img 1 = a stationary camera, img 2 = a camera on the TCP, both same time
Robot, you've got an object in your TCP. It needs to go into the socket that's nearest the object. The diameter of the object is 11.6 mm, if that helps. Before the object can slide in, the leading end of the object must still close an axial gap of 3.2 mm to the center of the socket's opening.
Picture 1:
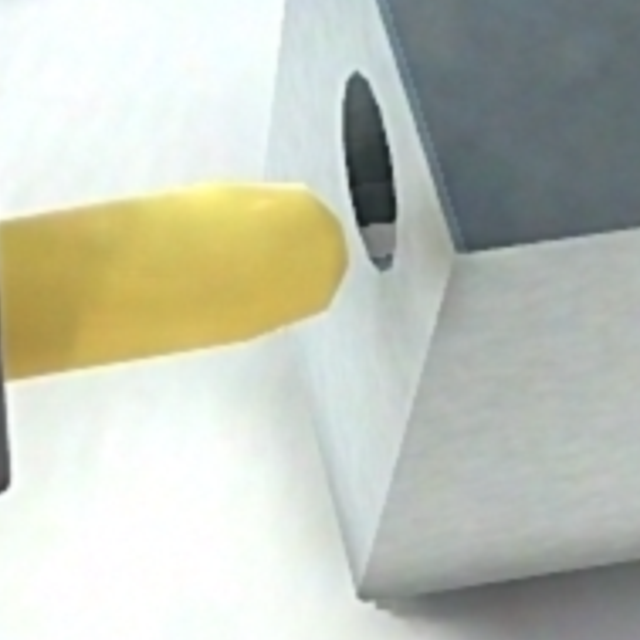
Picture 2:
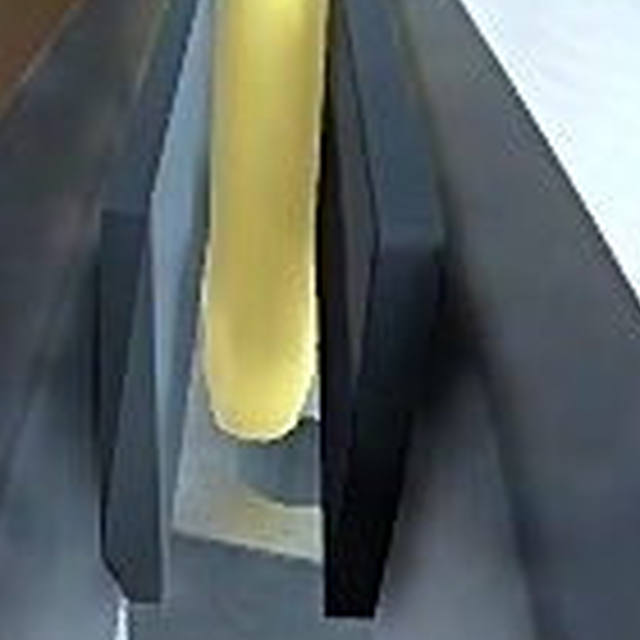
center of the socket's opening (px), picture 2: [299, 459]
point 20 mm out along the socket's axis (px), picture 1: [93, 211]
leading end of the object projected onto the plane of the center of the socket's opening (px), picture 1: [386, 237]
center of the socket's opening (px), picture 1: [368, 171]

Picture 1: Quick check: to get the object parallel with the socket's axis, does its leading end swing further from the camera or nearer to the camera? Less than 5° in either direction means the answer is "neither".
neither
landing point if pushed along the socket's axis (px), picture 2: [254, 447]
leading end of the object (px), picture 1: [340, 243]
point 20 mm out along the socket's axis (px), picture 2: [314, 316]

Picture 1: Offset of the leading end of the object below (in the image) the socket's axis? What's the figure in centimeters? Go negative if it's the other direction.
0.5

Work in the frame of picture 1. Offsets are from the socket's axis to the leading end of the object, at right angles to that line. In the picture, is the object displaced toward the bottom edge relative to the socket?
Yes

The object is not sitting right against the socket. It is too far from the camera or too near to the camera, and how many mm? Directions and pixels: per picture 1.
Too near to the camera, by 2 mm.

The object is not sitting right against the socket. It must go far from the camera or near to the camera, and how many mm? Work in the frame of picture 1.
Far from the camera, by 2 mm.
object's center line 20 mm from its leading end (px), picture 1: [60, 292]
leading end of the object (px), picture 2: [255, 426]
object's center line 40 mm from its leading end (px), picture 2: [270, 86]

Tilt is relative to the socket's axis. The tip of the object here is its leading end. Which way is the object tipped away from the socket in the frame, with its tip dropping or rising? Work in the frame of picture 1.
rising

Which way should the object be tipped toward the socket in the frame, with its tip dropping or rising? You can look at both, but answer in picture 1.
dropping

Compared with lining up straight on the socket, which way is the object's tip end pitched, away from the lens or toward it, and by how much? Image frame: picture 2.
Toward the lens, 2°

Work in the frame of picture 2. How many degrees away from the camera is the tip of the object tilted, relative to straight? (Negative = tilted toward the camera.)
-2°
